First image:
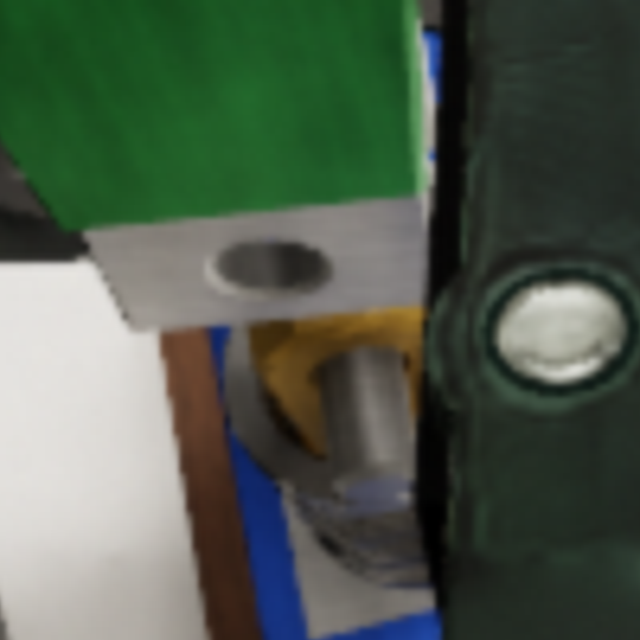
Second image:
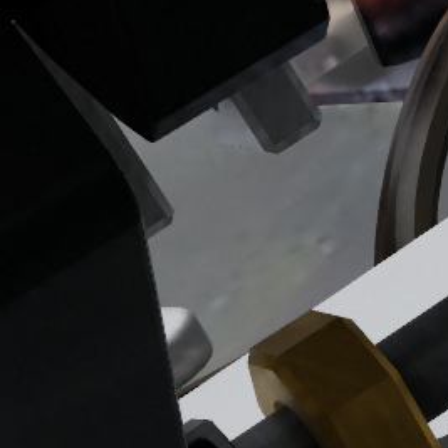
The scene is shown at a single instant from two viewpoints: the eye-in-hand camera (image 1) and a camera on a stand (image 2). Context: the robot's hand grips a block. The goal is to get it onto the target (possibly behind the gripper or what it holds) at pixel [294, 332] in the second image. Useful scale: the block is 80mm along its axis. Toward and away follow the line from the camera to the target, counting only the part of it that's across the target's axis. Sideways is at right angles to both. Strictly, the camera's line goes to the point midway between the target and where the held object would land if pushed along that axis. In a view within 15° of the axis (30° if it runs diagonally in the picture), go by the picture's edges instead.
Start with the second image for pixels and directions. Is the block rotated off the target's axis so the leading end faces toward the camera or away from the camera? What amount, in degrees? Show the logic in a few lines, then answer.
If it were straight, the block would be seen about 79° from end-on
It's seen about 84° from end-on
Its top leans 84 - 79 = 5° away from the camera, so its leading end points toward the camera
Final answer: 5 degrees toward
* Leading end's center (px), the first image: (285, 216)
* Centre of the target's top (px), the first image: (329, 292)
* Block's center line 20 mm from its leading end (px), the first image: (240, 83)
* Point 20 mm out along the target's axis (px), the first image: (272, 188)
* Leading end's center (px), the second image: (202, 183)
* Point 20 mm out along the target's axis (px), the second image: (171, 127)
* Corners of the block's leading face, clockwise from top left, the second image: (83, 240), (276, 114), (329, 122), (122, 257)
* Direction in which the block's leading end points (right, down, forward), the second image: [0.51, 0.83, 0.23]
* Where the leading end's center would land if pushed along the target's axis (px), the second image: (293, 333)
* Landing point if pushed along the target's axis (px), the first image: (325, 291)
